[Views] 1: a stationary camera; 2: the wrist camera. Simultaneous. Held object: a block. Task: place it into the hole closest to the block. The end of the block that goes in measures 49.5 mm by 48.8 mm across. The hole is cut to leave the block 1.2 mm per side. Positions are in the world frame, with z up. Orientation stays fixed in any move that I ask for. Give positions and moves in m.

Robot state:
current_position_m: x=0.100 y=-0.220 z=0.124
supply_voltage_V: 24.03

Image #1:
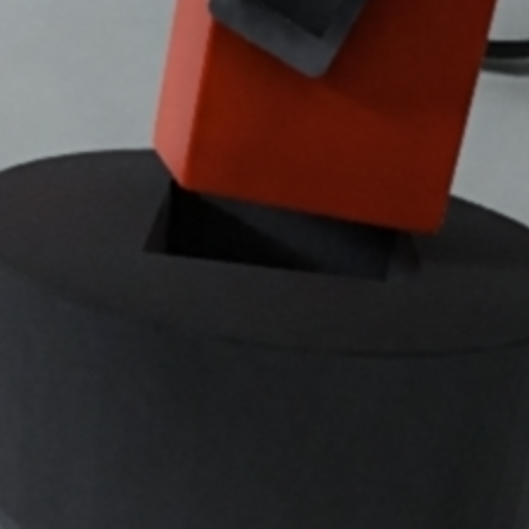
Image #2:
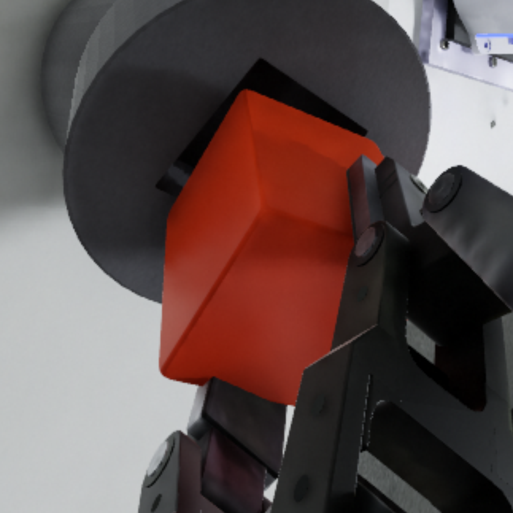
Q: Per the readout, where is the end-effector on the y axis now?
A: -0.220 m
